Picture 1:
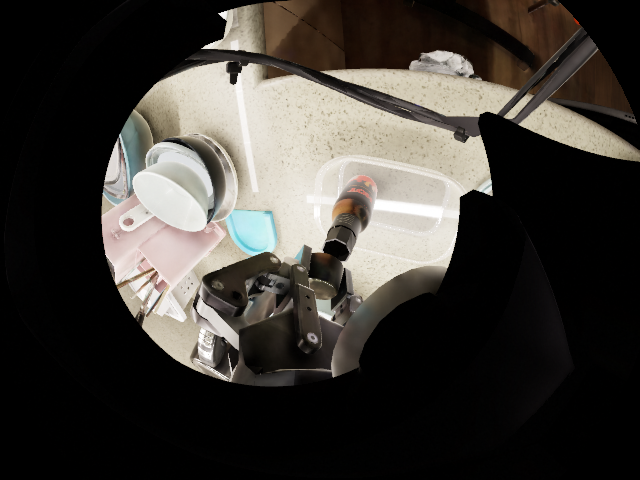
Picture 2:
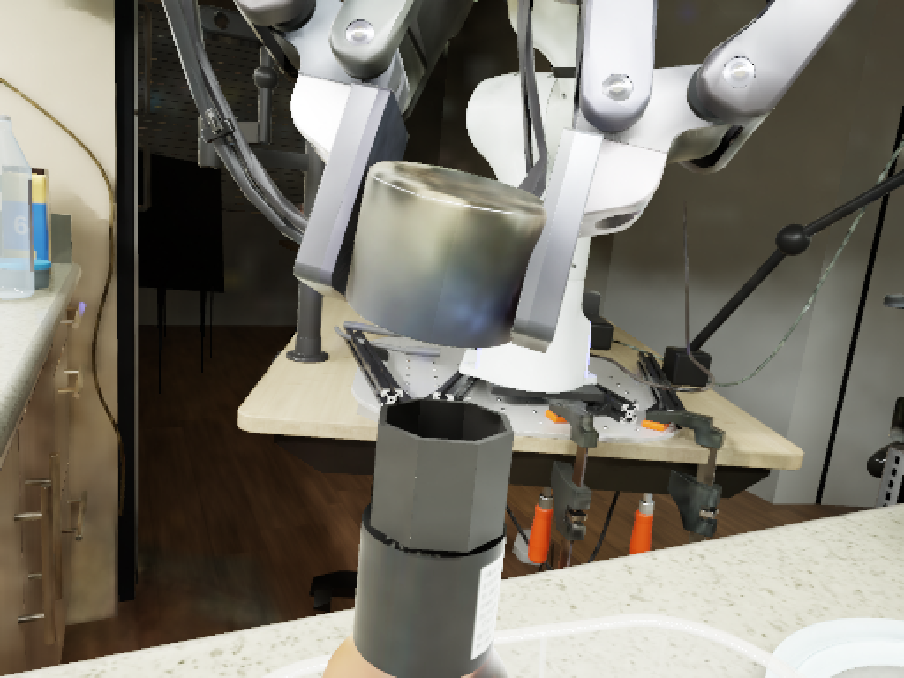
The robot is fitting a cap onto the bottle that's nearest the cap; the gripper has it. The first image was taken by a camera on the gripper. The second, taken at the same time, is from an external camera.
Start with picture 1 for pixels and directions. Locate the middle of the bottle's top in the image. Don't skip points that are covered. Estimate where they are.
[335, 251]
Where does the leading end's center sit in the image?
[324, 265]
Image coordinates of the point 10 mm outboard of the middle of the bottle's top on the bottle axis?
[332, 258]
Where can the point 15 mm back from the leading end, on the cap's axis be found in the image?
[319, 279]
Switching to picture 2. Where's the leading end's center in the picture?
[433, 312]
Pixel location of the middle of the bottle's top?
[445, 418]
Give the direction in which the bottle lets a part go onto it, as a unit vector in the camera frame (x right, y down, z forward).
[-0.09, 0.98, 0.20]
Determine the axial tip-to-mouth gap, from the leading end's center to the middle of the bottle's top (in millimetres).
21.5 mm
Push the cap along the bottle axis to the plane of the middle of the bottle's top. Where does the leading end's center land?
[423, 418]
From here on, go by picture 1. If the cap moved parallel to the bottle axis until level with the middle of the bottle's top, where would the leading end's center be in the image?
[331, 250]
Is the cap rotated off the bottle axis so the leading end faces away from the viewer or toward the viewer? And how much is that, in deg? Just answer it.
Toward, 12 degrees
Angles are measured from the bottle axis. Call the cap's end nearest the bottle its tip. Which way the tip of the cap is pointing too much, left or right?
It points too much to the left.
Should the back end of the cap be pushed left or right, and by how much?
Left, 6°
